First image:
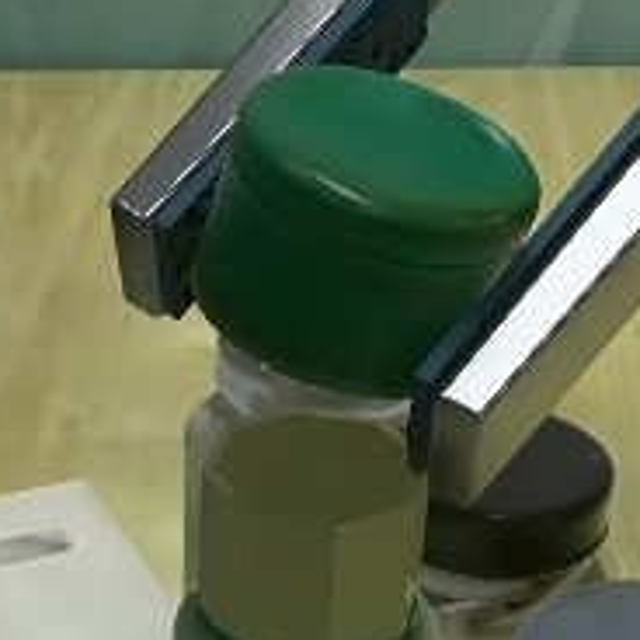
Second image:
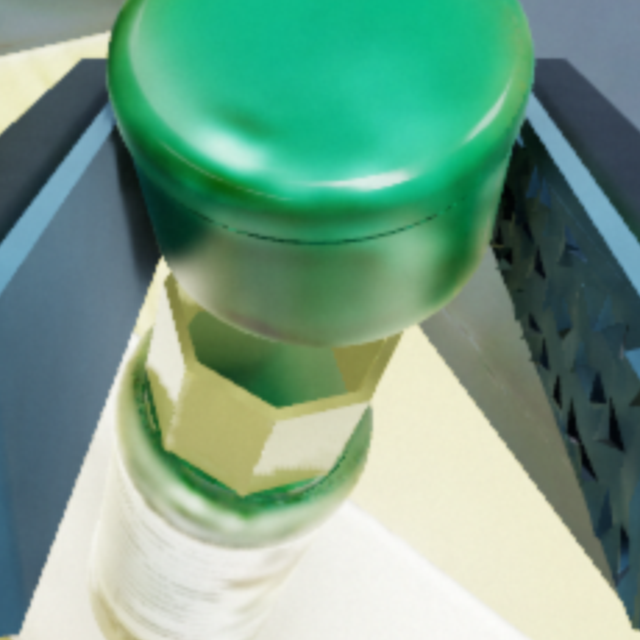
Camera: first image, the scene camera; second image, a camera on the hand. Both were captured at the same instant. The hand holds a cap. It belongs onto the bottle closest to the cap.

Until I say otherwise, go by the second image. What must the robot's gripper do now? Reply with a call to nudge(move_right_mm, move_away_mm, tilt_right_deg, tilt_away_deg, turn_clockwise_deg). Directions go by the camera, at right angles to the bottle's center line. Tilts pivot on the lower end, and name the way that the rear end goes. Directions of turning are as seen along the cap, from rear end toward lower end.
nudge(0.6, -0.3, 13, 9, 0)
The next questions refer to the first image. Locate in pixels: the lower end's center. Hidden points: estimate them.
(329, 316)
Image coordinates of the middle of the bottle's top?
(317, 463)
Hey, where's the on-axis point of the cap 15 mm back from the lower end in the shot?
(371, 203)
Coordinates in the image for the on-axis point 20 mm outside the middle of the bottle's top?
(327, 316)
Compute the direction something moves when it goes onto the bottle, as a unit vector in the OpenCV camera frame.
[0.02, 0.77, 0.63]
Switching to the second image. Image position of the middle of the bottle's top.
(286, 304)
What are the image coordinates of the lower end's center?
(322, 191)
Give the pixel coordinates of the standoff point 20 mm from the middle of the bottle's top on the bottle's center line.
(327, 197)
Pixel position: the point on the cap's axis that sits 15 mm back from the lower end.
(320, 92)
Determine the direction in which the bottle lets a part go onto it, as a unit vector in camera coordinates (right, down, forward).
[-0.22, 0.69, 0.69]
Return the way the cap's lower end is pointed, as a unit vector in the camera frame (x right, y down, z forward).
[0.03, 0.65, 0.76]
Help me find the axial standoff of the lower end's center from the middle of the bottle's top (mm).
20.3
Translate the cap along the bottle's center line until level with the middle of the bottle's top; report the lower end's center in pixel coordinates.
(282, 300)
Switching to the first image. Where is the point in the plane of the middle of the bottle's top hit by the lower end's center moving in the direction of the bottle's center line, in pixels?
(318, 465)
